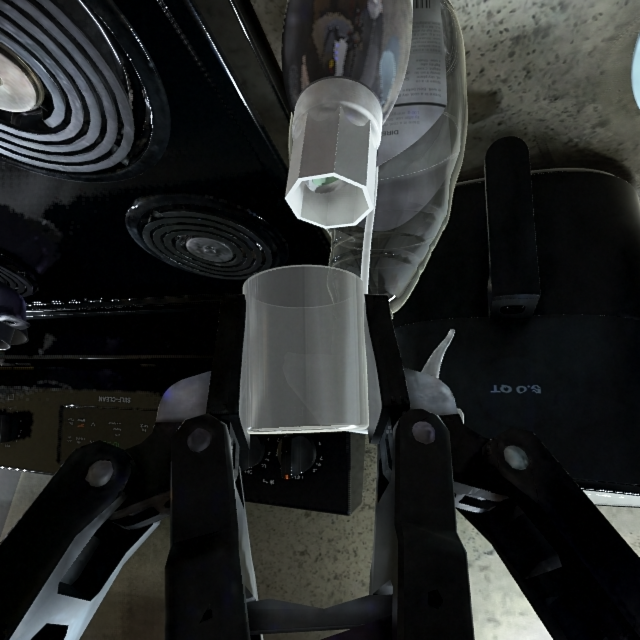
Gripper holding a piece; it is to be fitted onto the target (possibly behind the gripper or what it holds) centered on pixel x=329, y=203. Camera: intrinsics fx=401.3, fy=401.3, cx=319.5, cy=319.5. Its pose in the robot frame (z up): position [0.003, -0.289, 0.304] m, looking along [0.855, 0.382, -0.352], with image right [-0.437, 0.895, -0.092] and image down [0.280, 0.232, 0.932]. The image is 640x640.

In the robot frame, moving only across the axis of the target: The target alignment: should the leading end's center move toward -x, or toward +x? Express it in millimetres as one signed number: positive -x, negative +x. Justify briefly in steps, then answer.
Move to the right ≈ 5.1 mm, along [-0.38, 0.92, 0.00]
Move further from the camera ≈ 3.7 mm, along [0.92, 0.38, 0.00]
x: 5.1 × -0.38 + 3.7 × 0.92 = 1.5 mm
Final answer: -1.5
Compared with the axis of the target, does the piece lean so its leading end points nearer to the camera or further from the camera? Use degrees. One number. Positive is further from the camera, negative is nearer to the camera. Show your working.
If it were straight, the piece would be seen about 65° from end-on
It's seen about 69° from end-on
Its tail end leans 69 - 65 = 4° further from the camera, so its leading end points nearer to the camera
Final answer: -4
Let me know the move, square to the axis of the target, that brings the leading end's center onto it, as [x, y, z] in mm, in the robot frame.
[1.4, 6.1, 0.0]
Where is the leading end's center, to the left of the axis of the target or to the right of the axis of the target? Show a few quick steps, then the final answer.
Leading end at x=303, y=289, target at x=329, y=203
Gap along the axis ≈ 34.5 mm
Pushed straight on, it lands at x=314, y=194
Its miss has a component of 15.3 px to the left
Scale that way ≈ 3.0 px/mm
Offset = 15.3 / 3.0 = 5.1 mm
Final answer: left
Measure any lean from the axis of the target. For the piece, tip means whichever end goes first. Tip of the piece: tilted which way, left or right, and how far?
8° to the left
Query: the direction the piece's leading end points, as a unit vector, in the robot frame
[-0.01, -0.15, -0.99]
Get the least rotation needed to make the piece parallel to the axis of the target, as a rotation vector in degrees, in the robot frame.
[8, -1, 0]
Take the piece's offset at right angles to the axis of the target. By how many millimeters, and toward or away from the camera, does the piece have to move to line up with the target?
3.7 mm away from the camera.
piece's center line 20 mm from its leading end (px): x=305, y=355
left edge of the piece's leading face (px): x=243, y=290
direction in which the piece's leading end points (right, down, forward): [-0.04, -0.96, 0.28]
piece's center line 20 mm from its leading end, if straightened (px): x=296, y=353
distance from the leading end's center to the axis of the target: 6.3 mm
